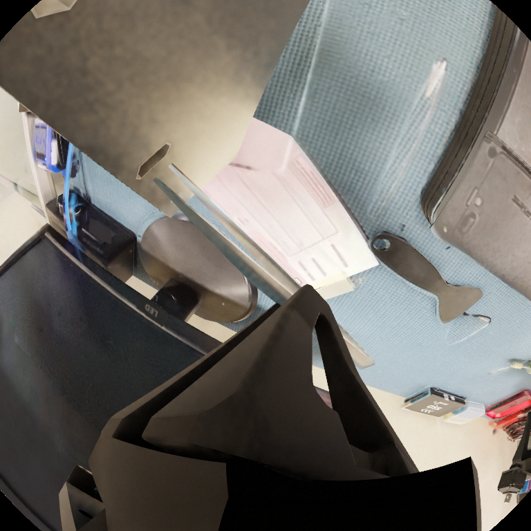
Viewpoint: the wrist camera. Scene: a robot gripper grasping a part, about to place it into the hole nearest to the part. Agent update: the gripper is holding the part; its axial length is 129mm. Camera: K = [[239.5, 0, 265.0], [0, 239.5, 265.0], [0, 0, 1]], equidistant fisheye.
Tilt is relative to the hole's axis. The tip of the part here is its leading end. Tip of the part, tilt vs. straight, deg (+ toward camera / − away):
3°
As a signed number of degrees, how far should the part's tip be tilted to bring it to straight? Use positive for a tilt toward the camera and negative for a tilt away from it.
-3°
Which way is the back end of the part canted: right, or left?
It's canted right.
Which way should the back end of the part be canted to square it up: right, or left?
It should be canted left.
